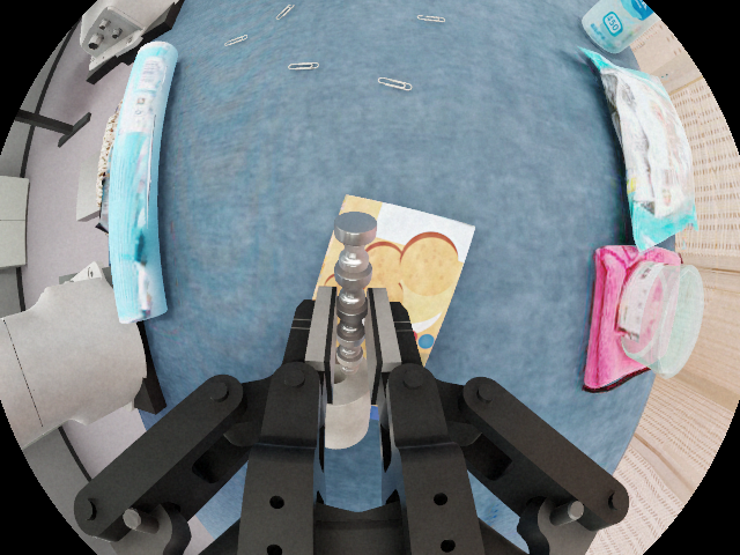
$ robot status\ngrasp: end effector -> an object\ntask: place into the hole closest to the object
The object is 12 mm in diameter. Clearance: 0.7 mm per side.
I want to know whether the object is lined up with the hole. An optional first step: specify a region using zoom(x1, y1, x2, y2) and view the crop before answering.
zoom(280, 270, 420, 410)
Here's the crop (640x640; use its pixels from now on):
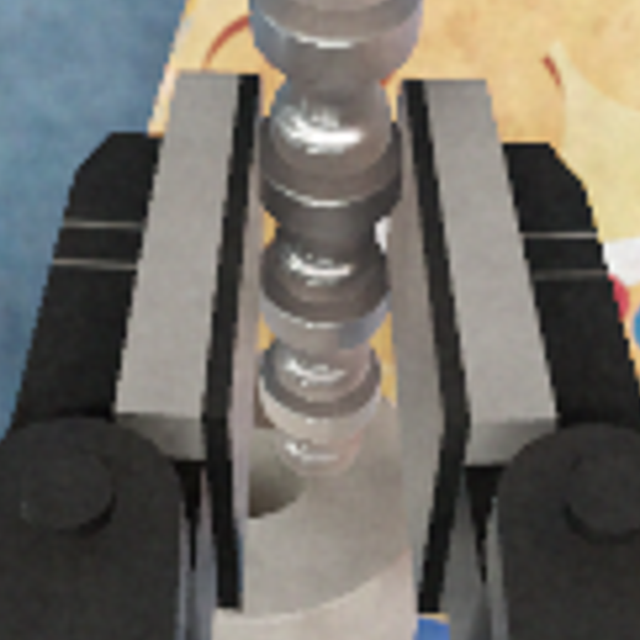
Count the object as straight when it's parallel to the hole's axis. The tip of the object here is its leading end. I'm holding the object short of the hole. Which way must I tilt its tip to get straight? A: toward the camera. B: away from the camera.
A
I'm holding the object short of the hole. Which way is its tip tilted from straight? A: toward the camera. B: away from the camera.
B
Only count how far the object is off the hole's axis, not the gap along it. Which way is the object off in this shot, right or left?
It's off to the right.
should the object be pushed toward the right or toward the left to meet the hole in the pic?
toward the left
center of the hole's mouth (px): (247, 471)
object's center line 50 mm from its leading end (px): (329, 133)
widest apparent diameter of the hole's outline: 122 px
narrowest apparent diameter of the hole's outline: 90 px
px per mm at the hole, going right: 9.1
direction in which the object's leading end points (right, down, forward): [-0.08, 0.74, 0.67]
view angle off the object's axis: 28 degrees
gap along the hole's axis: 4 mm
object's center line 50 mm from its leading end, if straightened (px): (327, 40)
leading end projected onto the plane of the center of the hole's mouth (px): (318, 469)
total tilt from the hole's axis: 14 degrees
